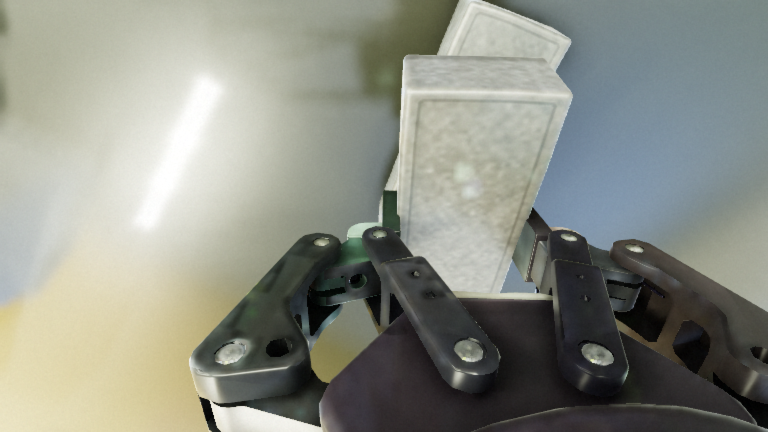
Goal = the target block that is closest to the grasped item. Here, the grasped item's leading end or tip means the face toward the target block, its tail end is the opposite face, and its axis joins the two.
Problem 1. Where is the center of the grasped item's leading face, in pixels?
(449, 194)
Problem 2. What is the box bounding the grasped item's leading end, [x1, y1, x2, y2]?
[391, 52, 546, 281]
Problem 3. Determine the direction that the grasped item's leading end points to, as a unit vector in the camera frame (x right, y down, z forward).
[0.02, -0.68, 0.73]
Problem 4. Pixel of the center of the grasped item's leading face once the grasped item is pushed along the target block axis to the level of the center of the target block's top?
(444, 163)
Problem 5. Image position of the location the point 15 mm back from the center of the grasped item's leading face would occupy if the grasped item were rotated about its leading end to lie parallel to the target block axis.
(453, 213)
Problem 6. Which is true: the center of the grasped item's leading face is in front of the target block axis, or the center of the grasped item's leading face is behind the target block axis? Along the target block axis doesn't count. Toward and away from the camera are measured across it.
behind
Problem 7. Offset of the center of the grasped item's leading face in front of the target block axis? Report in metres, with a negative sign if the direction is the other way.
-0.0053
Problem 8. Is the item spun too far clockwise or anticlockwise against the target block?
anticlockwise
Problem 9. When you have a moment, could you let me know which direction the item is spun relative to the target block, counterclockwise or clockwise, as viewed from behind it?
Counterclockwise
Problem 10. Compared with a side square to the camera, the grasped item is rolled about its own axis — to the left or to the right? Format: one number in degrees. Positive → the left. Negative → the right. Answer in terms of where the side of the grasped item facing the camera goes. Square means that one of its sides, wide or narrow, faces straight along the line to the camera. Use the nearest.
-15
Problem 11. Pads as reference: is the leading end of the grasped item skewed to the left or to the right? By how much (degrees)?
0°
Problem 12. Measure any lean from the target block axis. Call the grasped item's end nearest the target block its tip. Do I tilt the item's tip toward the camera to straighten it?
No.
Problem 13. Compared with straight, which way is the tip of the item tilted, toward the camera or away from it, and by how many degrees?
Toward the camera, 7°
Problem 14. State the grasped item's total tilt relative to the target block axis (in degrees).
7
